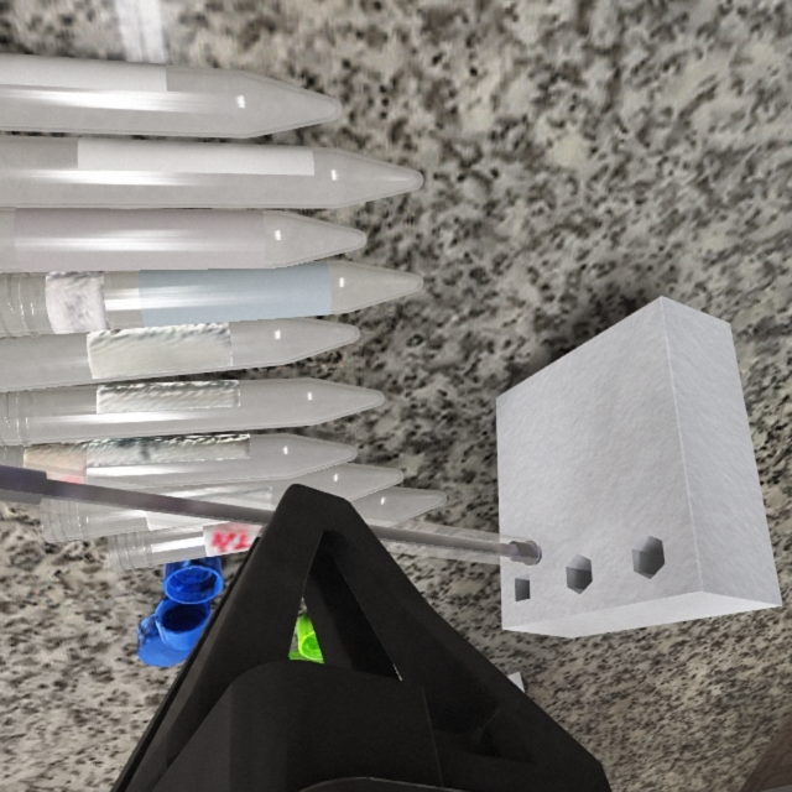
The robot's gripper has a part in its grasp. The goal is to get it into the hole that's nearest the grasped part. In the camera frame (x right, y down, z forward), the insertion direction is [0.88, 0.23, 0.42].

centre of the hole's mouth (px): (578, 573)
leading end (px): (534, 553)
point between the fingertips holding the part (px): (306, 509)
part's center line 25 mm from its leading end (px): (466, 544)
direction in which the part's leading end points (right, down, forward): [0.79, 0.21, 0.57]
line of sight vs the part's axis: 42.7 degrees
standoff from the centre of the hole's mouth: 13.8 mm
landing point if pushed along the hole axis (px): (573, 560)
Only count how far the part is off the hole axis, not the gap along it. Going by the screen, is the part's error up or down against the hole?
The error is up on the screen.
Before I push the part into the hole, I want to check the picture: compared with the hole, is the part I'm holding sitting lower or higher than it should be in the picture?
higher
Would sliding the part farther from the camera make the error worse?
Yes
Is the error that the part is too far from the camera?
Yes
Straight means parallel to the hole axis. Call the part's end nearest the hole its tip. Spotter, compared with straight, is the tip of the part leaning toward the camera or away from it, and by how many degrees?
Away from the camera, 9.7°
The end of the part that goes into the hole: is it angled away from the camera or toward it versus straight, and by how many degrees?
Away from the camera, 9.7°
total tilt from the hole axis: 9.9 degrees
